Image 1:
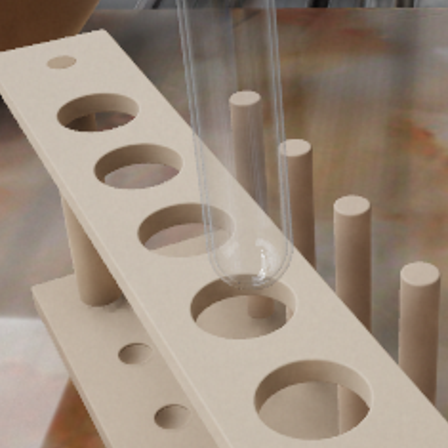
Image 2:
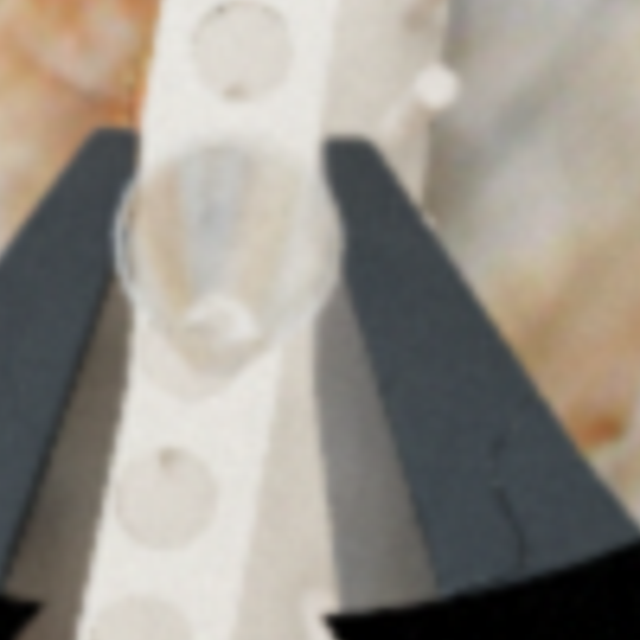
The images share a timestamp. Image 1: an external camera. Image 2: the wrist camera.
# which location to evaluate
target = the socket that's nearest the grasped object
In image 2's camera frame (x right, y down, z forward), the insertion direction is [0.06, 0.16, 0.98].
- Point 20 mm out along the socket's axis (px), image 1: (236, 215)
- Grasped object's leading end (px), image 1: (253, 282)
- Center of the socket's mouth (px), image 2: (194, 350)
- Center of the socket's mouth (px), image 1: (243, 304)
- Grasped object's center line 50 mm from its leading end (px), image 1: (229, 33)
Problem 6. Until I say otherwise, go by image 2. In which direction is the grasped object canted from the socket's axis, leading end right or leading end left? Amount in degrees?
Left, 1°
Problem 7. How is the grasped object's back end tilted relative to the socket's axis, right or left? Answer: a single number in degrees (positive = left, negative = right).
-1
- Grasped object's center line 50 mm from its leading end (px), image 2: (218, 323)
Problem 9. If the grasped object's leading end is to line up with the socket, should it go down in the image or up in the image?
Down
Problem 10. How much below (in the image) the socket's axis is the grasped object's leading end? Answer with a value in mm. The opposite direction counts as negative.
-2.8
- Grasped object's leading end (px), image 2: (216, 335)
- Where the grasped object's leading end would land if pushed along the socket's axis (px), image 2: (216, 335)
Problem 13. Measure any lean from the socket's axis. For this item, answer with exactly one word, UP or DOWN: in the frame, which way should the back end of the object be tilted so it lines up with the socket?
DOWN
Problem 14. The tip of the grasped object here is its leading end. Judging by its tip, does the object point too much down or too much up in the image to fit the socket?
down
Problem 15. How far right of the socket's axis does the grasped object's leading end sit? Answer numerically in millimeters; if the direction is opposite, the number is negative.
+4.2
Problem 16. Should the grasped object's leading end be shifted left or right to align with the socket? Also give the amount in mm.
Left, 4.2 mm
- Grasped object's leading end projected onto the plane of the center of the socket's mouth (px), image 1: (254, 289)
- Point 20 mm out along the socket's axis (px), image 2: (191, 353)
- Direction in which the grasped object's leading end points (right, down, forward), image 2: [0.05, 0.22, 0.97]
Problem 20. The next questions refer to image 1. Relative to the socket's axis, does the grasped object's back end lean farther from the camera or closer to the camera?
Farther
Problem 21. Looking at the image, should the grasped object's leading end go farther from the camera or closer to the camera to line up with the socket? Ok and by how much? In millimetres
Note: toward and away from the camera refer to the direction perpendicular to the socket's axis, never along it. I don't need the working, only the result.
Closer, 4.6 mm
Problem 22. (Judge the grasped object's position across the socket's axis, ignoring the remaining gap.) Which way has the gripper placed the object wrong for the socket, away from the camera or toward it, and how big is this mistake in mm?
Away from the camera, 4.6 mm.
